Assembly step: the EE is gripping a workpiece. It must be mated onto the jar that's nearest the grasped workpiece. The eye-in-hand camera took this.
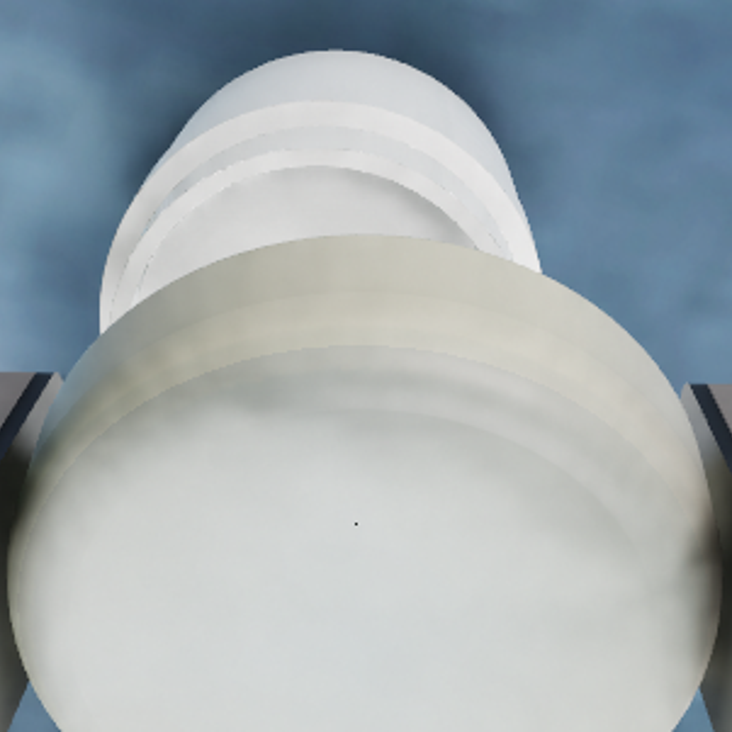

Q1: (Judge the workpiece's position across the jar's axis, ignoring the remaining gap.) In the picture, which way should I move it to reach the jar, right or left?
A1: left
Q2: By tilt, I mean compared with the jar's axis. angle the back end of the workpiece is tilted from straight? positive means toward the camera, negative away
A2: -16.4°
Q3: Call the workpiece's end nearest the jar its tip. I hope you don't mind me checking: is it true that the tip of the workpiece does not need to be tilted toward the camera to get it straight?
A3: Yes
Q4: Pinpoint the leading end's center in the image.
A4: [368, 516]
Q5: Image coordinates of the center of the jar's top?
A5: [318, 353]
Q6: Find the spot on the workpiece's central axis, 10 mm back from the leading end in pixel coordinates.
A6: [365, 605]
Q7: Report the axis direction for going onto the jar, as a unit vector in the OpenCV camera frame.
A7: [-0.01, -0.16, 0.99]
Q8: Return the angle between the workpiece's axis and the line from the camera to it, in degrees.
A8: 41.3°
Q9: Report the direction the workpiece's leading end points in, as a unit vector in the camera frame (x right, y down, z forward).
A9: [0.00, -0.43, 0.90]
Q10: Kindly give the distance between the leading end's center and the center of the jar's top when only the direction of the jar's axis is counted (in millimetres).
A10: 38.5 mm
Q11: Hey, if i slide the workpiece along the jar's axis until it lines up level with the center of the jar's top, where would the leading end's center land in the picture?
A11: [376, 355]
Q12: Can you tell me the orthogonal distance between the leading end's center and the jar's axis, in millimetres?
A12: 6.0 mm
